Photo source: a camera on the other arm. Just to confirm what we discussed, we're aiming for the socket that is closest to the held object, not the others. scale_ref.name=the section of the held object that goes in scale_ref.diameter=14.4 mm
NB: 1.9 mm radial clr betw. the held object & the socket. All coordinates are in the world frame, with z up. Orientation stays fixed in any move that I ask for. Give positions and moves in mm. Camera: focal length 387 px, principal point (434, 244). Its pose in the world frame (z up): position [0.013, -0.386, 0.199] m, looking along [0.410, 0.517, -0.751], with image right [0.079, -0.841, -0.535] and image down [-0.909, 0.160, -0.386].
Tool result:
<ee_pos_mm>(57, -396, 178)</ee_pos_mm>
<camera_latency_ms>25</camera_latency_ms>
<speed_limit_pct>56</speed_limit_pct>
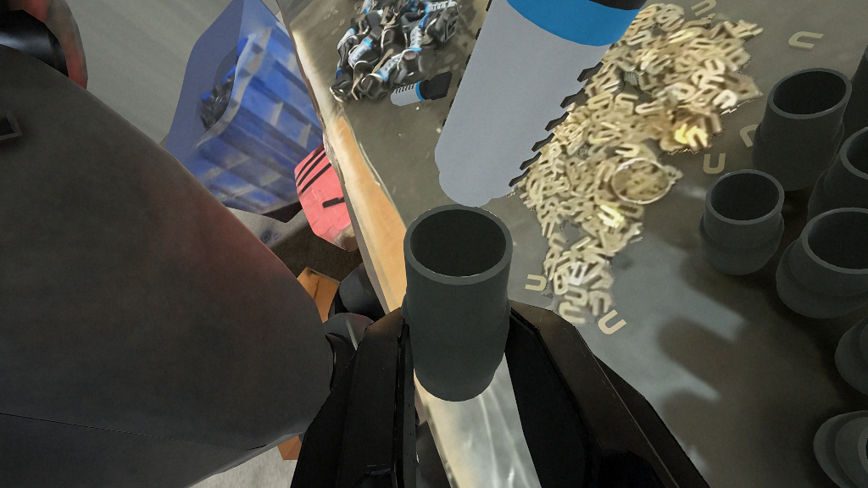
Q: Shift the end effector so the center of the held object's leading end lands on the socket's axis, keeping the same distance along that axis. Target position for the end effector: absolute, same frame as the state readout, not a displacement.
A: (55, -395, 179)
